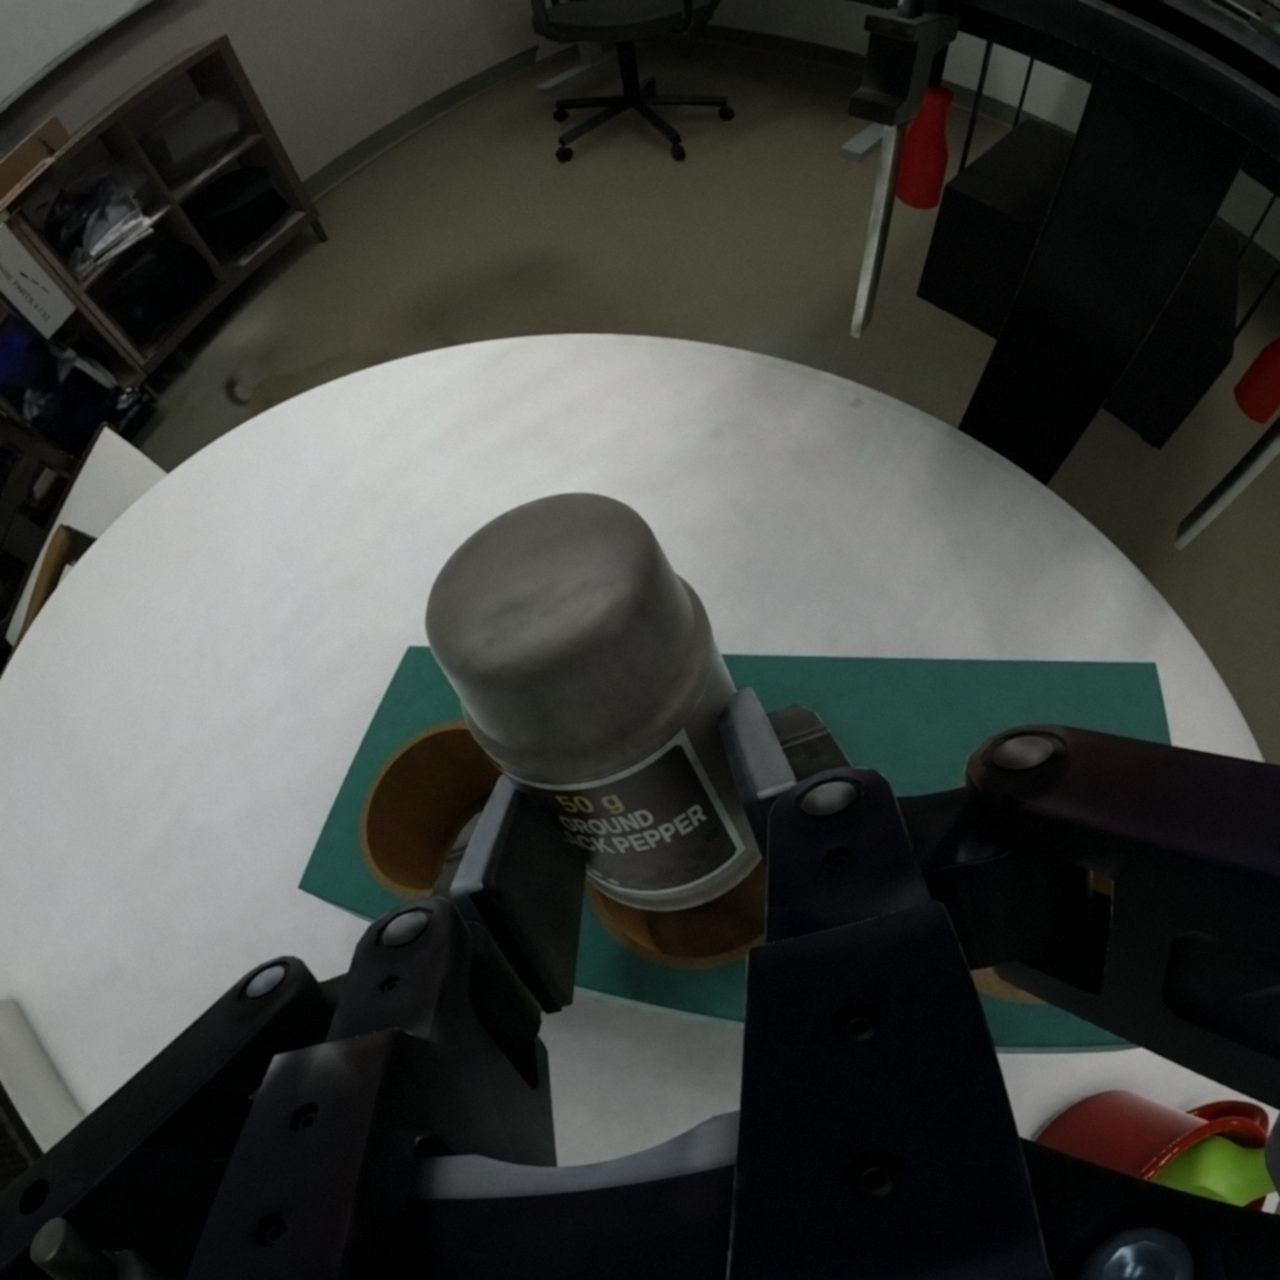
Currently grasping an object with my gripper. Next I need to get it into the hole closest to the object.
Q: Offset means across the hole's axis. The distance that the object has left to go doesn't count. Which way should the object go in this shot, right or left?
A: It should go right.
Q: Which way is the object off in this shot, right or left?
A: It's off to the left.
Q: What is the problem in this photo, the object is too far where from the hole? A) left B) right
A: A
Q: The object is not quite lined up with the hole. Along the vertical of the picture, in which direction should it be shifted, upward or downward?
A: Downward
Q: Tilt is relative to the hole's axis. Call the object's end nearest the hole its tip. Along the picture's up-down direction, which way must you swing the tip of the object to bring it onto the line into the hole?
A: Upward
